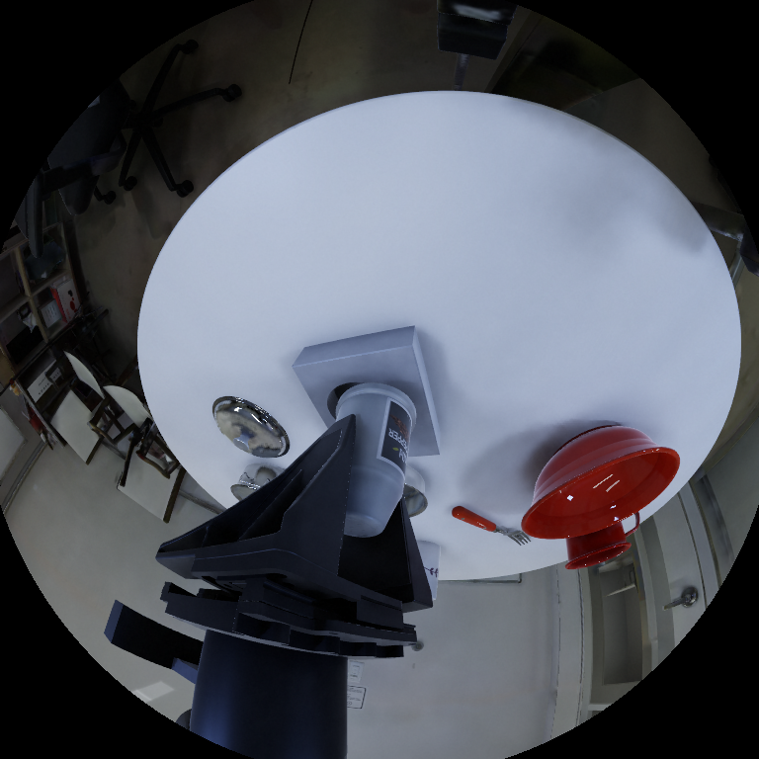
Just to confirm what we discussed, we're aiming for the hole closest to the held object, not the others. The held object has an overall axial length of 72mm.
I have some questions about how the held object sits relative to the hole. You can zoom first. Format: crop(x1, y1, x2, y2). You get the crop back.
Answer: crop(230, 350, 530, 650)
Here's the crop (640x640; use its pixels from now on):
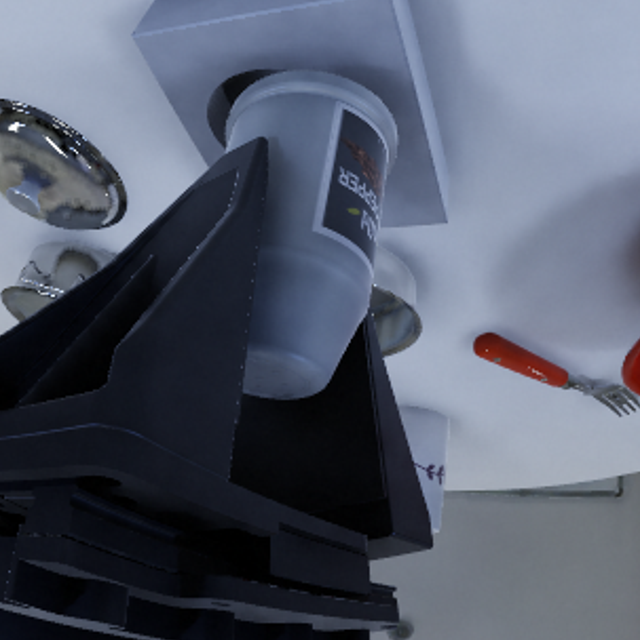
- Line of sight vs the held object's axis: 43°
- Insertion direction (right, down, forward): [0.16, -0.63, 0.76]

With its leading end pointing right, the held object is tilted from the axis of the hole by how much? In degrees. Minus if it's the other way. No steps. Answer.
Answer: 0

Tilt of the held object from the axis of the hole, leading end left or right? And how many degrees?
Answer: 0°

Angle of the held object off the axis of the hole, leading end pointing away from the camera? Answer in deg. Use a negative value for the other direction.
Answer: 4

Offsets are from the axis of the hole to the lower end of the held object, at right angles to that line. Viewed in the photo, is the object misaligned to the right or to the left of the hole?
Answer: Right

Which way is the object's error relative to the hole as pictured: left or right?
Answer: Right

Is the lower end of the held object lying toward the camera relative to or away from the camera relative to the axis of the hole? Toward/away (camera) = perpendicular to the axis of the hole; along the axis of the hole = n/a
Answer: Toward
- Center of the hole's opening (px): (281, 126)
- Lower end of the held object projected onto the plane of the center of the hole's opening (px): (320, 98)
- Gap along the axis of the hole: 14.7 mm
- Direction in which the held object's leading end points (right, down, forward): [0.14, -0.58, 0.80]
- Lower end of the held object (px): (312, 134)
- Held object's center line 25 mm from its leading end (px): (296, 202)
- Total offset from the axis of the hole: 18.8 mm
